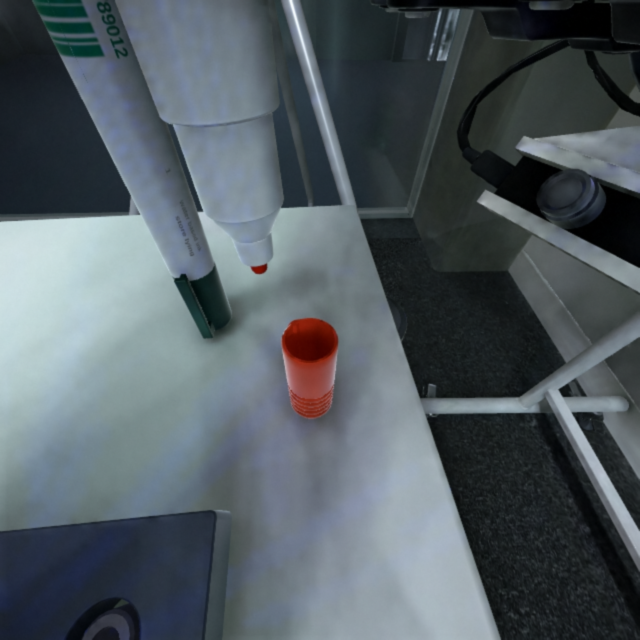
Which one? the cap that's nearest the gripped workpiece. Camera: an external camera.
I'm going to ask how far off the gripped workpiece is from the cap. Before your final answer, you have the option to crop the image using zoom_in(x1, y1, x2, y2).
zoom_in(170, 180, 480, 490)
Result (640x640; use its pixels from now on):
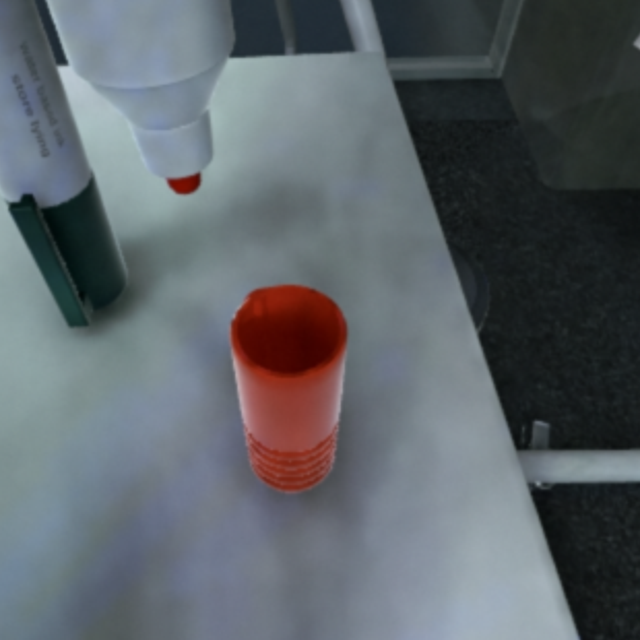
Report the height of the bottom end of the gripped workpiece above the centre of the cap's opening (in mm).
27.2 mm
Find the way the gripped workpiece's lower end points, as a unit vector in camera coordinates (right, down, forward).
[0.04, 0.67, 0.74]
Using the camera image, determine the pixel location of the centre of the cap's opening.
(288, 329)
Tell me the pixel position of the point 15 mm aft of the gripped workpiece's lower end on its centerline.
(155, 56)
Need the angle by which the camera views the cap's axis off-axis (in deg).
34°
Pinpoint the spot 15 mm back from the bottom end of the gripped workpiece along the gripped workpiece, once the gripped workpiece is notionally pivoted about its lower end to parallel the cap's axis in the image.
(162, 63)
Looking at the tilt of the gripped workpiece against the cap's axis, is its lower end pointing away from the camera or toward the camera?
toward
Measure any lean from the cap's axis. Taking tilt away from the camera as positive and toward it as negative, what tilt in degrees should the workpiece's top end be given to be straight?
-5°
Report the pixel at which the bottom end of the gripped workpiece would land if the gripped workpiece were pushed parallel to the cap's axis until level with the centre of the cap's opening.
(214, 331)
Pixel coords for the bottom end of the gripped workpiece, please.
(187, 190)
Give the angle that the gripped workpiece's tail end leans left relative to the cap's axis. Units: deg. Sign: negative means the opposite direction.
3
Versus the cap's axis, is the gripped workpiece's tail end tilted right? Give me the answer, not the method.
no
